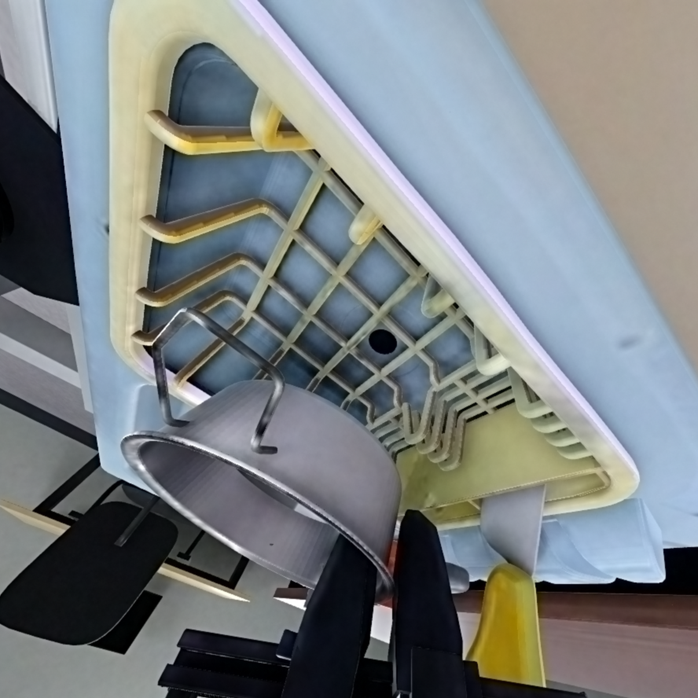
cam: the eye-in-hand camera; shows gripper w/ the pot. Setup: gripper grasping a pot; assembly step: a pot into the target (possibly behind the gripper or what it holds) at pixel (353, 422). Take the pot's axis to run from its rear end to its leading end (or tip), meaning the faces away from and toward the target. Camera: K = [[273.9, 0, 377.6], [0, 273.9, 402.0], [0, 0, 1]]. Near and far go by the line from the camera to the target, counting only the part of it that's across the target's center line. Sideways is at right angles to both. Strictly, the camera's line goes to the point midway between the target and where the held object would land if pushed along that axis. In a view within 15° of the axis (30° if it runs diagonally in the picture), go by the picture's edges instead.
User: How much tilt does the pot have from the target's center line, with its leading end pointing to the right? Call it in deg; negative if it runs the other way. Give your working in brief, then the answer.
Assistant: Leading end at (309, 456)
30 mm back along its center line: (265, 521)
If it were straight, that would be at (274, 525)
The difference has a component of 9.8 px to the left
At about 2.86 px/mm, that's 9.8 / 2.86 = 3.4 mm
Its rear end leans asin(3.4 / 30) = 7° that way, so its leading end points to the right
So: +7

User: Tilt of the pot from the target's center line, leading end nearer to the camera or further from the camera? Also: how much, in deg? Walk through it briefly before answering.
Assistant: Leading end at (309, 456)
30 mm back along its center line: (265, 521)
If it were straight, that would be at (274, 525)
The difference has a component of 0.1 px nearer to the camera
At about 0.79 px/mm, that's 0.1 / 0.79 = 0.1 mm
Its rear end leans asin(0.1 / 30) = 0° that way
So: 0°

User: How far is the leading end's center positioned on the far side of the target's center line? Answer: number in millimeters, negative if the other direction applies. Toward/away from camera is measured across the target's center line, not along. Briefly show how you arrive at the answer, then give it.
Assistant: Leading end at (309, 456), target at (353, 422)
Gap along the axis ≈ 10.3 mm
Pushed straight in, it lands at (318, 437)
Its miss has a component of 28.2 px further from the camera
Scale that way ≈ 1.33 px/mm
Offset = 28.2 / 1.33 = 21.2 mm
So: +21.2

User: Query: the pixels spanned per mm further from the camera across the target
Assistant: 1.5

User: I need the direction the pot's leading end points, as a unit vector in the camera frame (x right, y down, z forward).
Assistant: [0.34, -0.64, 0.69]

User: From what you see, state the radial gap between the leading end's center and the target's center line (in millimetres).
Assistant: 23.8 mm
